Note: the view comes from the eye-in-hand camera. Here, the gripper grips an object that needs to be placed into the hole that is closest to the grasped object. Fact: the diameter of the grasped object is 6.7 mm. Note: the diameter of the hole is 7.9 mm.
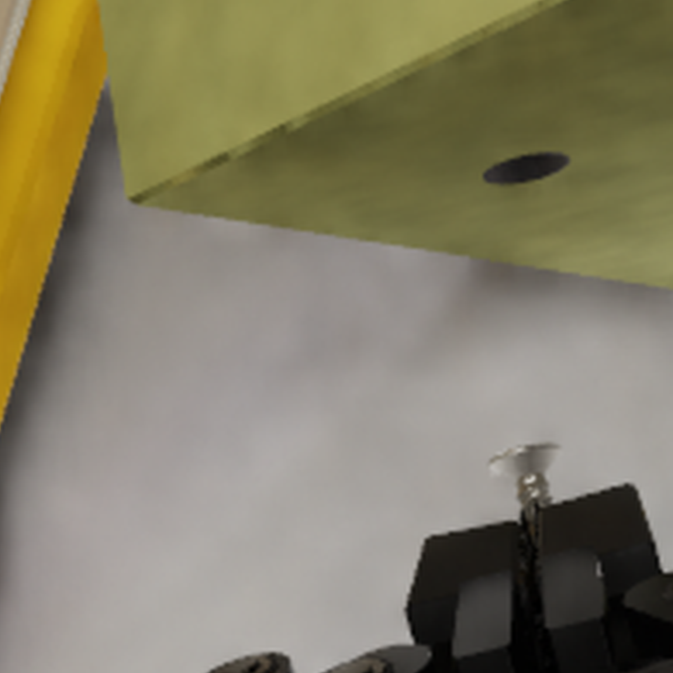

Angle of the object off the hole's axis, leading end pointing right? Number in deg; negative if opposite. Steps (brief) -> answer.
Leading end at [524, 453]
10 mm back along its center line: [549, 563]
If it were straight, that would be at [547, 565]
The difference has a component of 2.6 px right
At about 11.39 px/mm, that's 2.6 / 11.39 = 0.2 mm
Its tail end leans asin(0.2 / 10) = 1° that way, so its leading end points left
Answer: -1
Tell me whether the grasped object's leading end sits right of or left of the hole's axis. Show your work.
Leading end at [524, 453], hole at [526, 168]
Gap along the axis ≈ 27.0 mm
Pushed straight in, it lands at [467, 172]
Its miss has a component of 58.7 px left
Scale that way ≈ 10.51 px/mm
Offset = 58.7 / 10.51 = 5.6 mm
Answer: Left
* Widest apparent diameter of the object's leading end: 74 px
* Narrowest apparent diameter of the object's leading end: 16 px
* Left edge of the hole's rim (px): [486, 177]
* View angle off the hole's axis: 73°
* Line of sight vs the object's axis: 77°
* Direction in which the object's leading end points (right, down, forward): [-0.21, -0.91, 0.35]
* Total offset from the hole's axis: 6.3 mm
